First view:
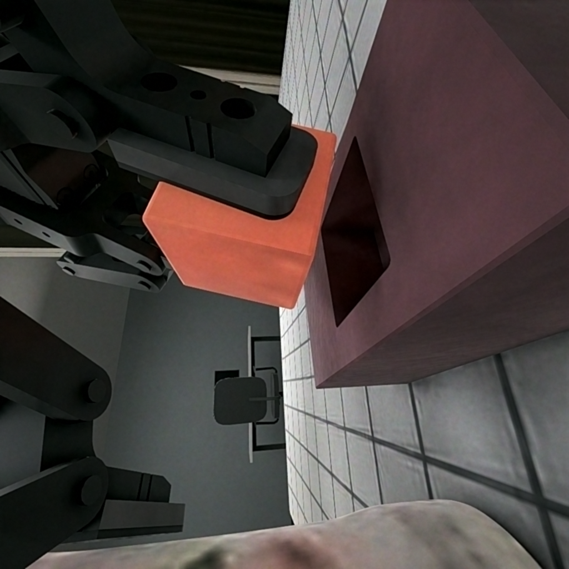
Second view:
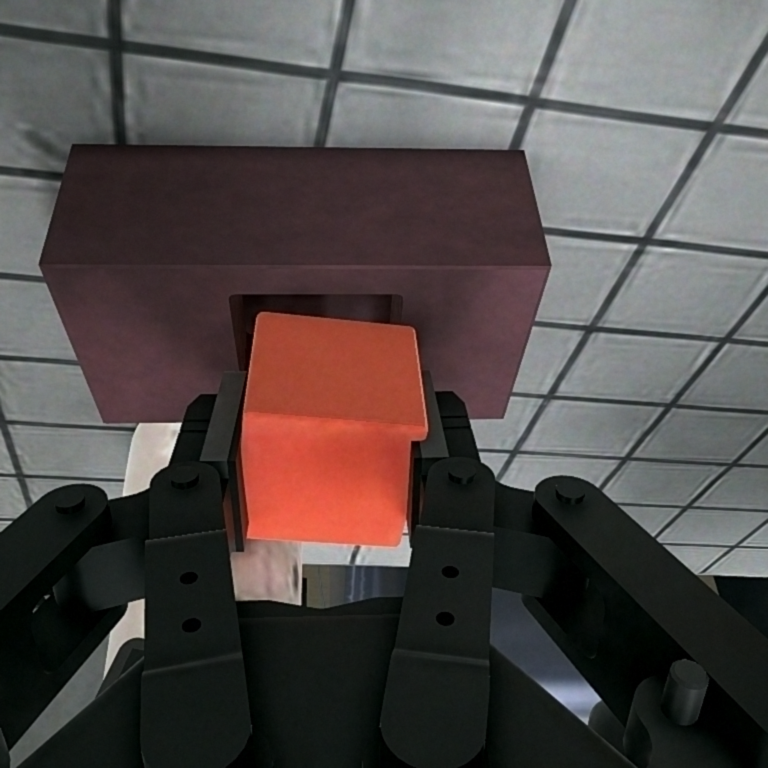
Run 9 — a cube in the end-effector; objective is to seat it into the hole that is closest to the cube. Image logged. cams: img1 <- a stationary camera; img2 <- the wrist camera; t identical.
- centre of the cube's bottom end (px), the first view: (313, 232)
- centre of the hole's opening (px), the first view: (344, 240)
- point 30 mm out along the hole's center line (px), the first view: (238, 238)
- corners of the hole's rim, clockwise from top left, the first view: (355, 132), (392, 262), (336, 329), (320, 229)
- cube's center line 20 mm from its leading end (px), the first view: (242, 216)
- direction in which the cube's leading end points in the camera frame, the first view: [0.97, 0.22, 0.00]
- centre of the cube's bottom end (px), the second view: (329, 379)
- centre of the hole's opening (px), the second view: (317, 349)
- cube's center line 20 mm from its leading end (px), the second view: (328, 437)
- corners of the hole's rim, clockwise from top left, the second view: (227, 294), (404, 294), (392, 395), (243, 396)
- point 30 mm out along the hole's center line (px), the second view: (317, 456)
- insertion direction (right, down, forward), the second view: [-0.05, -0.81, 0.59]
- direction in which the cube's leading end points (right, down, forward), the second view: [-0.05, -0.62, 0.78]
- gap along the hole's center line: 10 mm
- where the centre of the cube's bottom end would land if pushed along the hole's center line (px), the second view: (328, 347)
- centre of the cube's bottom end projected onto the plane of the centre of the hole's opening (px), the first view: (347, 233)
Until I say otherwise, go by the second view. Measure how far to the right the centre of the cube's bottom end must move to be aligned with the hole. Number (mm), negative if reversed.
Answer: -3
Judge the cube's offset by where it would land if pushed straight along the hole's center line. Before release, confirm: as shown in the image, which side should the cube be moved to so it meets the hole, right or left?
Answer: Left
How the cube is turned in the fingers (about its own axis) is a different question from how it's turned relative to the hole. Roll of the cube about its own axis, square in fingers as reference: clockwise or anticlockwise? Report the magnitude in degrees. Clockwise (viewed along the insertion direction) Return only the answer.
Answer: 7.3° clockwise
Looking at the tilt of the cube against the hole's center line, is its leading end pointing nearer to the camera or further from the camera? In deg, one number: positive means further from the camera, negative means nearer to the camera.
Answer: 15.6
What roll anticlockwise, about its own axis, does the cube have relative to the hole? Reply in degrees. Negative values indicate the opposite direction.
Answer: -6.2
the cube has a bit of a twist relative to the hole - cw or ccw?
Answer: cw
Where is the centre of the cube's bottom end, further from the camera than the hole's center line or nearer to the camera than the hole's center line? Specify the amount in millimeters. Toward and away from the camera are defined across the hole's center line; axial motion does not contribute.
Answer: 1 mm nearer
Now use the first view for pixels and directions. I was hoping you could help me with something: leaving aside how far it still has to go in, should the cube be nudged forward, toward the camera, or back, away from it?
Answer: back
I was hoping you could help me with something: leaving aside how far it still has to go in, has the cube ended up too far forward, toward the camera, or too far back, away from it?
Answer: forward
